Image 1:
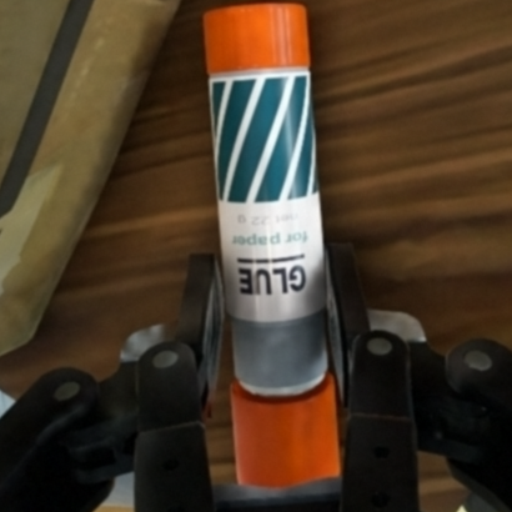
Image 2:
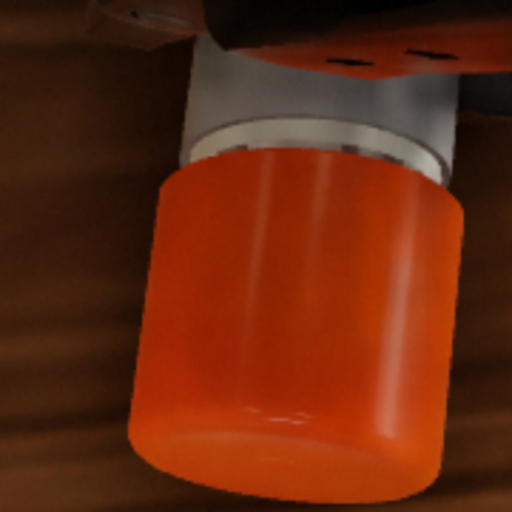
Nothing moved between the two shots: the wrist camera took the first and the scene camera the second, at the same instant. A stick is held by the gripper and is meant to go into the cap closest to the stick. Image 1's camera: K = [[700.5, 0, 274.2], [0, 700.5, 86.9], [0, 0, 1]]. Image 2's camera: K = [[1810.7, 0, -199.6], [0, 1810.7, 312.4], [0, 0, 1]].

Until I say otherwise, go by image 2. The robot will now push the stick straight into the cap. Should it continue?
Yes. It's lined up and straight, so push it straight in.
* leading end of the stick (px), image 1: (282, 380)
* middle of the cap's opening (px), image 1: (281, 382)
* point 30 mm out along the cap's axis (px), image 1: (273, 268)
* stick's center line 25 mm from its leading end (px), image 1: (274, 285)
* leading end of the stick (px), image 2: (309, 202)
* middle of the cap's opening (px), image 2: (307, 206)
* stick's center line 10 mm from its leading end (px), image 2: (319, 104)
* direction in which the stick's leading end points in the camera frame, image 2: [-0.18, 0.94, -0.29]
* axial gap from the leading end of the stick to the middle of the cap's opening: 0 mm
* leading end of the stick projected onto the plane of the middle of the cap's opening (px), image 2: (308, 207)
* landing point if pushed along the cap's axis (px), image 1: (282, 382)
